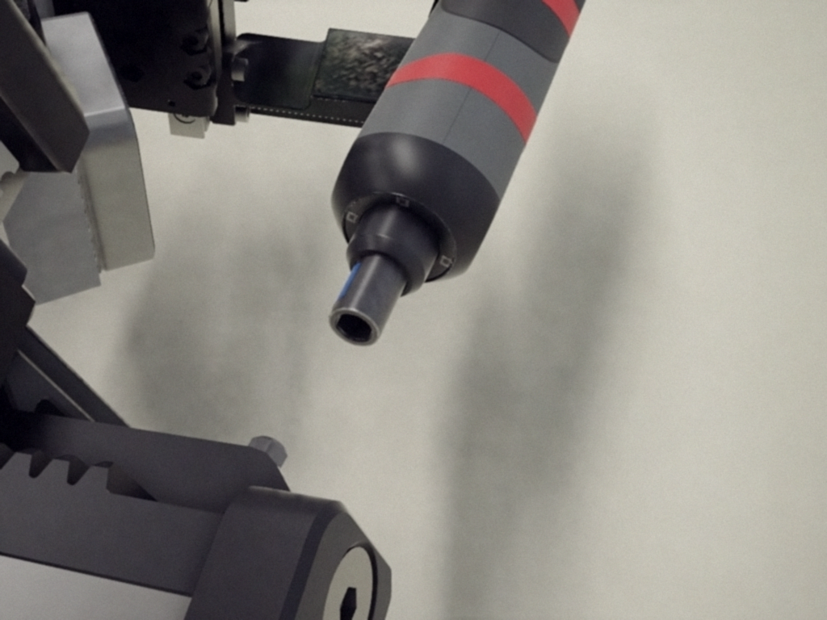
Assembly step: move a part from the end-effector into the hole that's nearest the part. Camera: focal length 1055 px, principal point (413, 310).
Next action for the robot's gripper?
Swing the part's back end 2.6° away from the camera, pivoting on its leading end. Move the part 3.4 mm right and 5.1 mm away from the camera. Then guide it straight in.
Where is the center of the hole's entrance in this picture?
(353, 328)
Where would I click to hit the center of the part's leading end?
(270, 446)
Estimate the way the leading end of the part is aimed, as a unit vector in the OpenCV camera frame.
[0.34, -0.67, 0.67]
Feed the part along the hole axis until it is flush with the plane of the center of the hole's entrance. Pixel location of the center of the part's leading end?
(344, 304)
